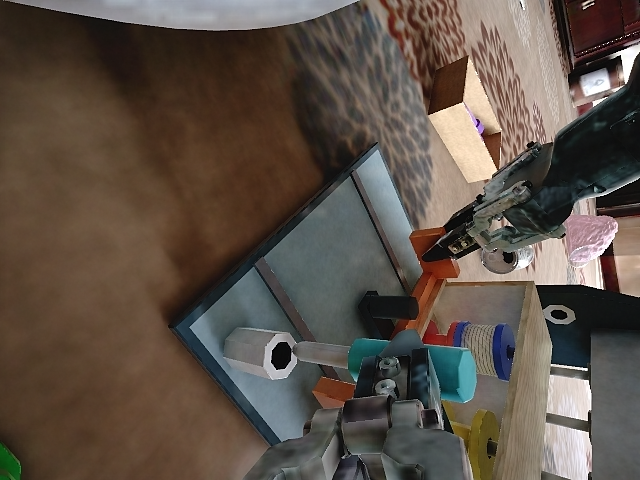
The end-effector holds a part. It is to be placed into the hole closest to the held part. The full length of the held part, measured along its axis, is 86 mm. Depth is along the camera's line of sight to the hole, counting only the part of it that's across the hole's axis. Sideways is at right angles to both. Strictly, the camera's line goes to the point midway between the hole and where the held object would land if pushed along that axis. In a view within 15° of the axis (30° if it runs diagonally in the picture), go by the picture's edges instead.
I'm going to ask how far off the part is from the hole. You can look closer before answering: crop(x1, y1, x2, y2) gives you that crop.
crop(260, 290, 360, 390)
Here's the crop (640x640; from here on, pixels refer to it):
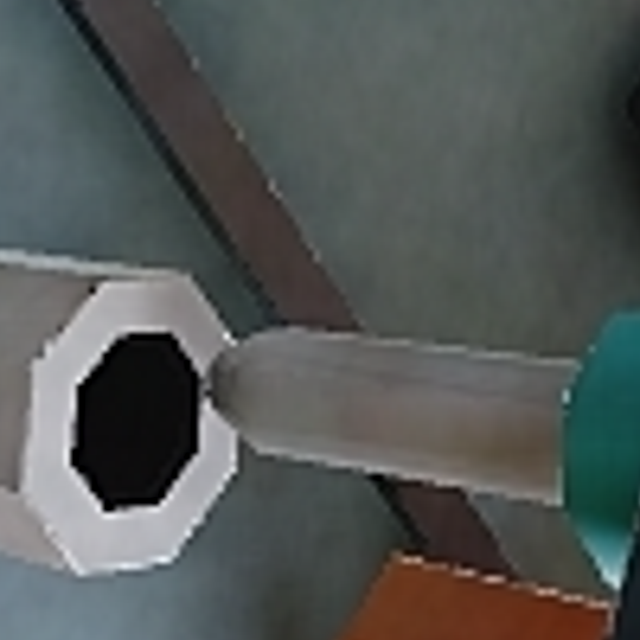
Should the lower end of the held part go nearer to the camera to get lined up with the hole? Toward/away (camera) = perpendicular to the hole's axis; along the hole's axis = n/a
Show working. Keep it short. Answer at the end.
Leading end at (227, 381), hole at (138, 420)
Gap along the axis ≈ 2.7 mm
Pushed straight in, it lands at (205, 378)
Its miss has a component of 56.6 px further from the camera
Scale that way ≈ 9.29 px/mm
Offset = 56.6 / 9.29 = 6.1 mm
Answer: yes
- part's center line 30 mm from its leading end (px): (516, 424)
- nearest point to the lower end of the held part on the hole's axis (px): (161, 424)
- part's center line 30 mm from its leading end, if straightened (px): (515, 432)
